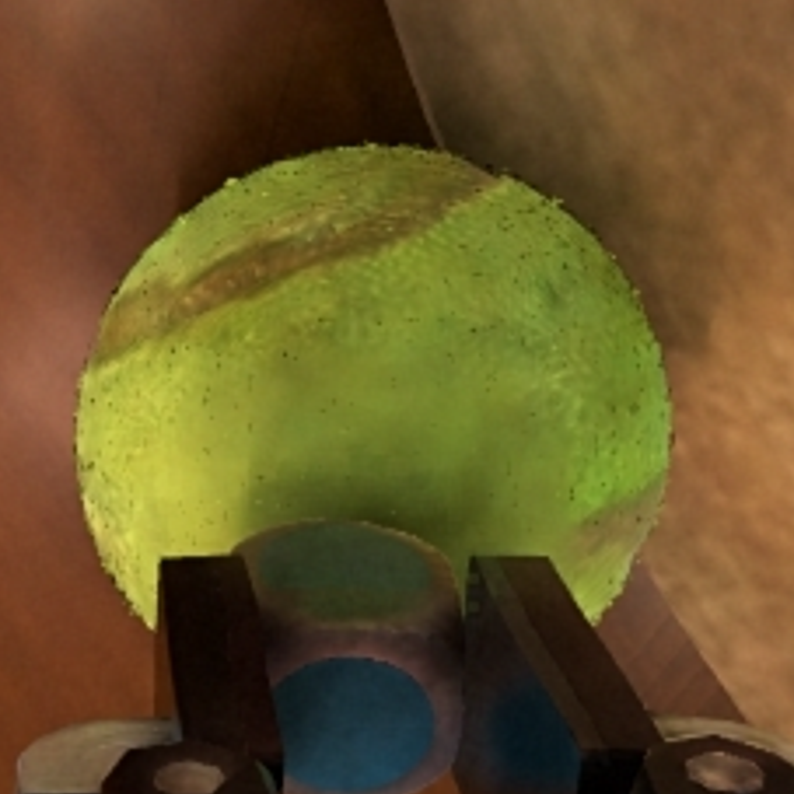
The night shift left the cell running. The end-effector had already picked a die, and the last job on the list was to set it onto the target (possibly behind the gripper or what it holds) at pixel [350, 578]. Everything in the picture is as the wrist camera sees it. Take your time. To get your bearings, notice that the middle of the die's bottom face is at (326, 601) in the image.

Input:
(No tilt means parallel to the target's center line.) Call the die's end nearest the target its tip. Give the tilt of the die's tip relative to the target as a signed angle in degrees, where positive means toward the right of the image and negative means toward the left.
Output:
-10.8°
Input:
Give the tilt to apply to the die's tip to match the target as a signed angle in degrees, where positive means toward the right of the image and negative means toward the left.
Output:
+10.8°
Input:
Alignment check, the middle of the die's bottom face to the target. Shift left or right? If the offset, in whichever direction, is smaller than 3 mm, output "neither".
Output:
neither
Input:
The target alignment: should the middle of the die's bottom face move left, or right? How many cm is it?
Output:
right, 0.20 cm
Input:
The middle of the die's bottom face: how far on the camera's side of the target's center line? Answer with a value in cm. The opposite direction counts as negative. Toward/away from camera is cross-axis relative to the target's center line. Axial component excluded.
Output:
0.12
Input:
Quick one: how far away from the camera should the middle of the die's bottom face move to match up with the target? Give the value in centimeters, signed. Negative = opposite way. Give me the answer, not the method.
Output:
0.12
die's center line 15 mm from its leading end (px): (348, 685)
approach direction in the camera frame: [0.18, -0.53, 0.83]
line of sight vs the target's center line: 30.8 degrees
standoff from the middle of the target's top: 0.65 cm
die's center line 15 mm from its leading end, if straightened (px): (315, 690)
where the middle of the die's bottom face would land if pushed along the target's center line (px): (331, 566)
